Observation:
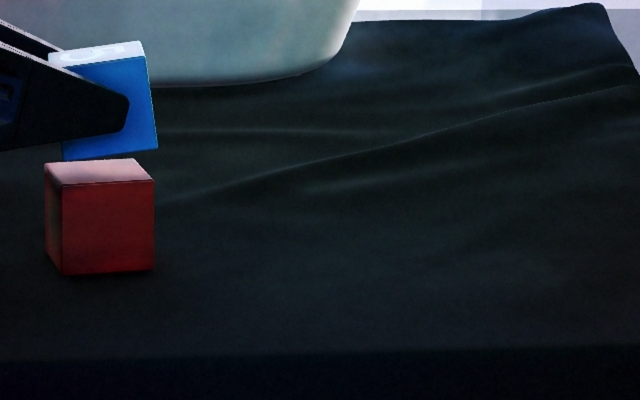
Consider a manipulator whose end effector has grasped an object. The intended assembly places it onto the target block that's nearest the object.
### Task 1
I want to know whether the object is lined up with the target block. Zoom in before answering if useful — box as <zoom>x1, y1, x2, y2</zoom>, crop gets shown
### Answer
<zoom>10, 20, 220, 230</zoom>
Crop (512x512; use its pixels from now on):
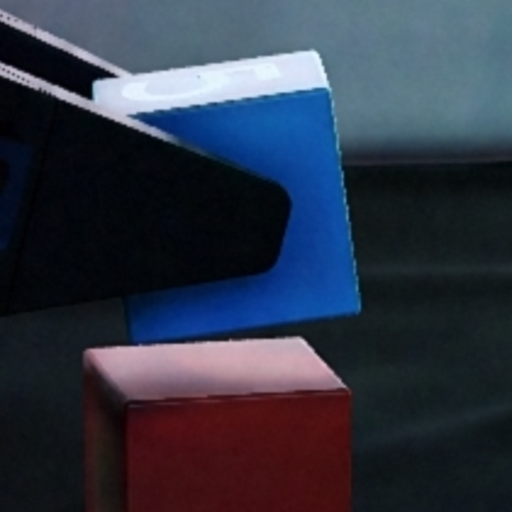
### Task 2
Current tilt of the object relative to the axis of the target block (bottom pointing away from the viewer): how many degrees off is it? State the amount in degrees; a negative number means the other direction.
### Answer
-1
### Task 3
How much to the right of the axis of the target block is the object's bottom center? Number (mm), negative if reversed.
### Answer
3
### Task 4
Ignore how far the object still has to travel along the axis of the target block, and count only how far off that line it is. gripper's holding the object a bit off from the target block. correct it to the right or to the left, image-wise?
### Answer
to the left
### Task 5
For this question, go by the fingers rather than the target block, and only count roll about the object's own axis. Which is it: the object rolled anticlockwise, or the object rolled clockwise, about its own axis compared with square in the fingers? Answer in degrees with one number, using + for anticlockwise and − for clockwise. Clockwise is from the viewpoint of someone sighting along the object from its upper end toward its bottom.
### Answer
-2
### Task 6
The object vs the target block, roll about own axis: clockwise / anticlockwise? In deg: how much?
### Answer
clockwise, 9°
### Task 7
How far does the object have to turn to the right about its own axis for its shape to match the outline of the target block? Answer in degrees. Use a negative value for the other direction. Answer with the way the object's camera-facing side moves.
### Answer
9
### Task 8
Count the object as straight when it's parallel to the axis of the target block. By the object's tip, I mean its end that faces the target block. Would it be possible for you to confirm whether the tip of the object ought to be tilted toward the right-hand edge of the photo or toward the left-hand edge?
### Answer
It ought to be tilted toward the left-hand edge.
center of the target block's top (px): (215, 367)
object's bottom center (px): (241, 307)
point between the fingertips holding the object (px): (271, 211)
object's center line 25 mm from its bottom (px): (214, 120)
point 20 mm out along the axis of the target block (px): (215, 219)
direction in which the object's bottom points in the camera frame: [0.12, 0.96, 0.25]
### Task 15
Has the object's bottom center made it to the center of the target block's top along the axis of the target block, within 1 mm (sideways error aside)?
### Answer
no
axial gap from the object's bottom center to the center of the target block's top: 9 mm
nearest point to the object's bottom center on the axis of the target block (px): (215, 301)
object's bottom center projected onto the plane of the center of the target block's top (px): (241, 374)
